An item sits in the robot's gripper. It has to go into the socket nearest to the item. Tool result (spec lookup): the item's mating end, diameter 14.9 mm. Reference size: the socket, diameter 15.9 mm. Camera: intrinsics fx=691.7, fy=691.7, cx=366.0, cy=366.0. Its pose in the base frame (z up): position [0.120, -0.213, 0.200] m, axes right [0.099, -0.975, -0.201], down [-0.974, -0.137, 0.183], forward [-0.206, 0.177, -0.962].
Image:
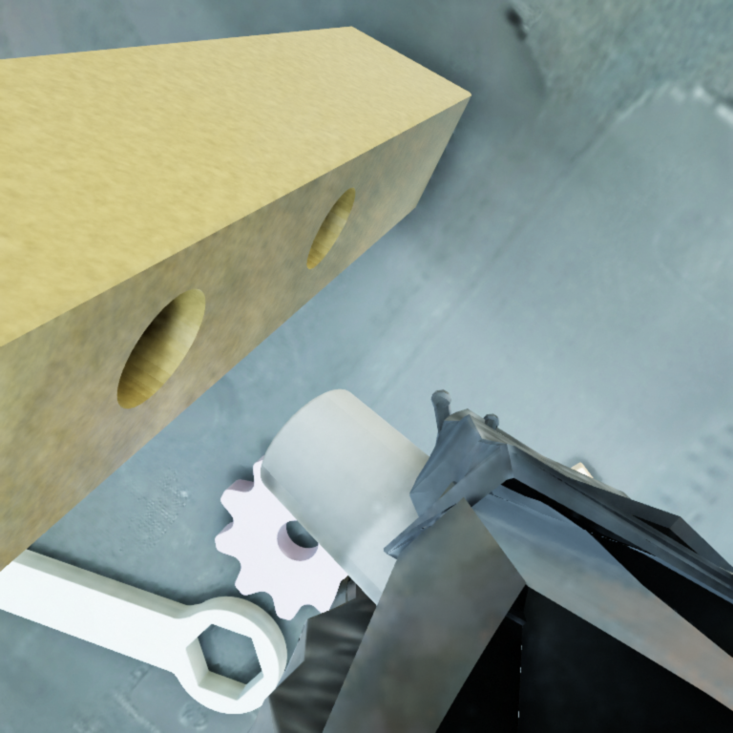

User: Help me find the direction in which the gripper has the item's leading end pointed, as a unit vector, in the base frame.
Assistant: [0.42, 0.84, -0.35]

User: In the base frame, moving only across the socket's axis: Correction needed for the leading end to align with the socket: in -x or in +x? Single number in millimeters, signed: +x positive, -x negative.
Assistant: -0.2

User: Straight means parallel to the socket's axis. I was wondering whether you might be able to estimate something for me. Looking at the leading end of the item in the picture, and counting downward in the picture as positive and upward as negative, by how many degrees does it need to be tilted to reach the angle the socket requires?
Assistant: +10°

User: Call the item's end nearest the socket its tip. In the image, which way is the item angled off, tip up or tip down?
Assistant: Tip up

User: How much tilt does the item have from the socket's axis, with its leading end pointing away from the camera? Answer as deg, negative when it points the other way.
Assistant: 18

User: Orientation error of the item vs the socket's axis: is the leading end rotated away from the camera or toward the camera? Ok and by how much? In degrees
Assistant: away, 18 degrees

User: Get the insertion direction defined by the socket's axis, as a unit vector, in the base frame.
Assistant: [0.40, 0.92, 0.00]

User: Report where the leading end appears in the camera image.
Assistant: [306, 437]

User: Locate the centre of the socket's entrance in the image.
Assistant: [163, 349]

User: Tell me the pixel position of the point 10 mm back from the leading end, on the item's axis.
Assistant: [370, 496]

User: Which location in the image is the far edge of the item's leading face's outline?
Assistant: [324, 452]

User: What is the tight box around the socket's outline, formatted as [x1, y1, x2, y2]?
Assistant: [117, 289, 205, 408]

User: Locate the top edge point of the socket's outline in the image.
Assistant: [202, 291]

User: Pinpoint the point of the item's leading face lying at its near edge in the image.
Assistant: [286, 420]

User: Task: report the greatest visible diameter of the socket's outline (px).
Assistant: 141 px

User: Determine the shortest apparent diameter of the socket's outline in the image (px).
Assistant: 47 px

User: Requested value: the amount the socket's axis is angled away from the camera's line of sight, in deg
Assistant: 71 degrees

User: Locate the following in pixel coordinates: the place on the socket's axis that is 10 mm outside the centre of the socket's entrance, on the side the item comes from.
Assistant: [237, 394]

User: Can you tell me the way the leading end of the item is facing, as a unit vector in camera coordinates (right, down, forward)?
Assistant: [-0.71, -0.58, 0.40]

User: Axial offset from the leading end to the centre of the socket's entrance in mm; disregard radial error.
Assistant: 19.3 mm

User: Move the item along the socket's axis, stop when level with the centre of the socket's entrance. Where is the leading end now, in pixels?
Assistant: [162, 348]

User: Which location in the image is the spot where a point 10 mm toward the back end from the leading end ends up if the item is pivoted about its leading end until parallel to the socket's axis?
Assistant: [383, 485]
